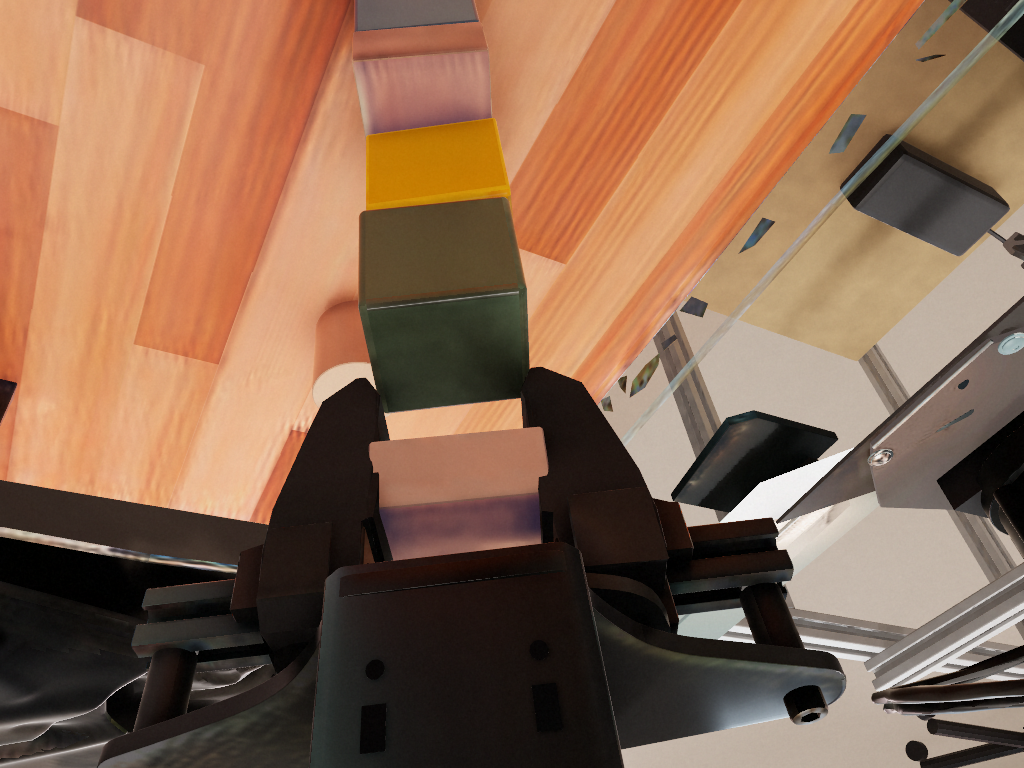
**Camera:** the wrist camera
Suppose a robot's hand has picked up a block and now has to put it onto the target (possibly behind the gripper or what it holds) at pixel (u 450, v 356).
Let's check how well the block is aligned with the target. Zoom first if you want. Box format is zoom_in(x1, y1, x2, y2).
zoom_in(190, 150, 630, 590)
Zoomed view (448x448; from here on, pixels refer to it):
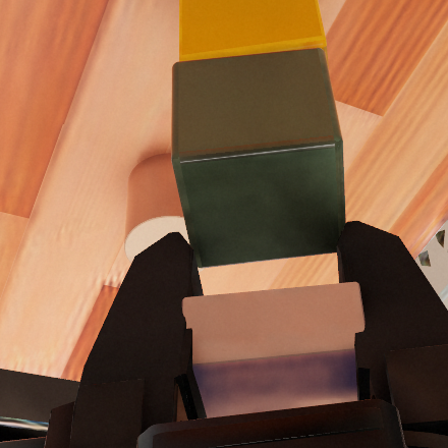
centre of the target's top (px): (265, 210)
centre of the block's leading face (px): (276, 339)
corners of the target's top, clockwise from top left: (169, 158), (345, 139), (347, 254), (195, 272)
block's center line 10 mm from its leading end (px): (279, 385)
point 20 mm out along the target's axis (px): (274, 293)
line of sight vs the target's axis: 44°
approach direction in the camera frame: [-0.13, -0.72, 0.68]
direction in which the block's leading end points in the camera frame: [-0.10, -0.71, 0.69]
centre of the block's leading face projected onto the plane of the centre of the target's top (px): (268, 262)
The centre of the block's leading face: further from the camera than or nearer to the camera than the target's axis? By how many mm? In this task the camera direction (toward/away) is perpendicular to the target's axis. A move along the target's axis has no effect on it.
further, 14.2 mm
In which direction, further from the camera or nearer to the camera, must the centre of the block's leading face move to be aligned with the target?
nearer
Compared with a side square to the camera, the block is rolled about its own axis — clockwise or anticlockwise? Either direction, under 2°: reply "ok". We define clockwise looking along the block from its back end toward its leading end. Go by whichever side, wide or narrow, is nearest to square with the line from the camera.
ok
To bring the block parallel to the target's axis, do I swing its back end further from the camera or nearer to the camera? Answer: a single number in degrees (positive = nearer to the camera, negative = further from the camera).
-1
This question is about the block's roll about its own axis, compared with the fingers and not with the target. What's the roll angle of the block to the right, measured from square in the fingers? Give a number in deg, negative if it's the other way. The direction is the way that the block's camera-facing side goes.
1
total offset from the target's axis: 14.3 mm
